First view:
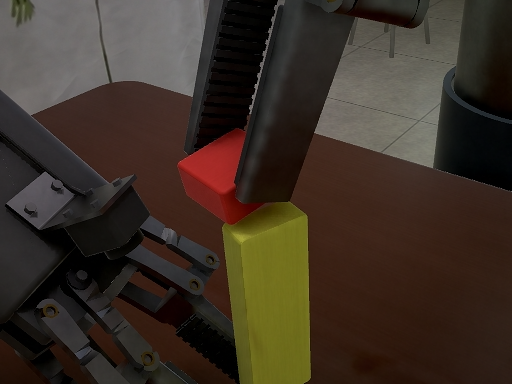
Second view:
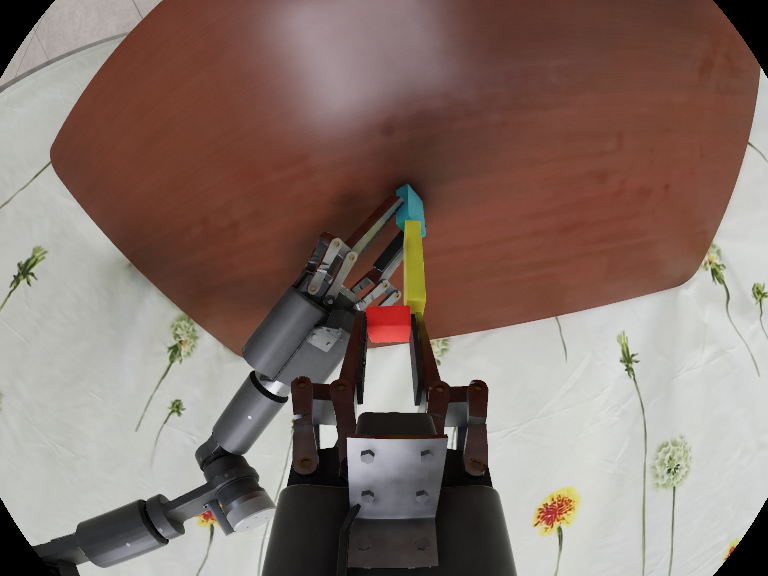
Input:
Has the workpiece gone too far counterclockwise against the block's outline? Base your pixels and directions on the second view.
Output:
Yes
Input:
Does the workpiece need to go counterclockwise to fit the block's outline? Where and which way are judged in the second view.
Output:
No
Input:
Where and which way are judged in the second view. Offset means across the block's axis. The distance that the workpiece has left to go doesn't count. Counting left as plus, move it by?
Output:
-17.3 mm
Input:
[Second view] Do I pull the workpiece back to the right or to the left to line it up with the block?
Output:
right
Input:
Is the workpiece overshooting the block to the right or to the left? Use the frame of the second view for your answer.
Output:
left
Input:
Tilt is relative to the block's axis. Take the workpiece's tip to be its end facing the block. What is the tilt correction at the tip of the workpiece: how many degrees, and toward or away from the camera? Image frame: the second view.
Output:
9° away from the camera
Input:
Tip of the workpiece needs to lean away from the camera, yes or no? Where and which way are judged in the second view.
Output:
Yes
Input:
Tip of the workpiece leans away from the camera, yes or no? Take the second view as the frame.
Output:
No
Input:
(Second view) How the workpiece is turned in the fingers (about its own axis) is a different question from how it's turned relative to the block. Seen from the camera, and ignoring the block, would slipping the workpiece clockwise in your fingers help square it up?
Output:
Yes
